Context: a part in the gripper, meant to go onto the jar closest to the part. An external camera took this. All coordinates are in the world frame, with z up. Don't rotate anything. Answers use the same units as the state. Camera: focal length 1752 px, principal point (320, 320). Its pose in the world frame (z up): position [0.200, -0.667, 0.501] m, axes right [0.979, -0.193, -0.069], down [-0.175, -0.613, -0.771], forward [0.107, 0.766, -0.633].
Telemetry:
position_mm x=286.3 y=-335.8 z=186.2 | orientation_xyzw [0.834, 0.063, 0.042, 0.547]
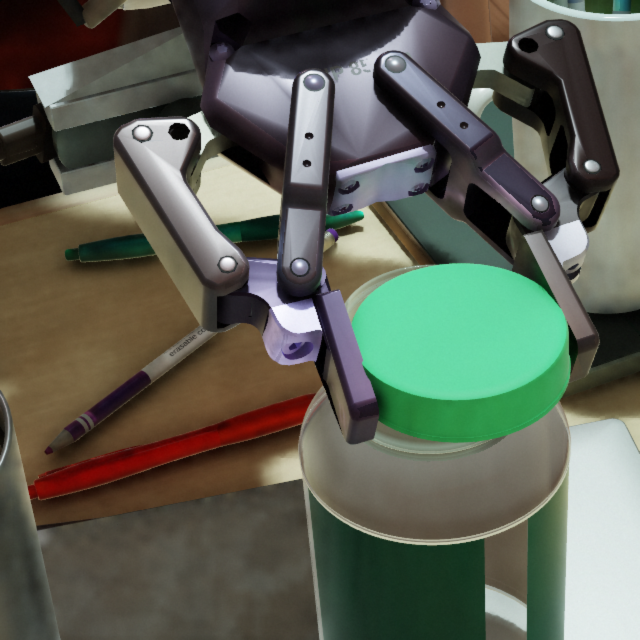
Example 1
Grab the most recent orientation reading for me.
[0.834, 0.063, 0.042, 0.547]

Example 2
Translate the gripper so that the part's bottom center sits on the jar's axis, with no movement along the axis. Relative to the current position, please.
x=-1.6 y=27.5 z=0.0

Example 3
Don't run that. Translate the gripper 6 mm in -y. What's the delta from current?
x=0.0 y=-6.0 z=0.0
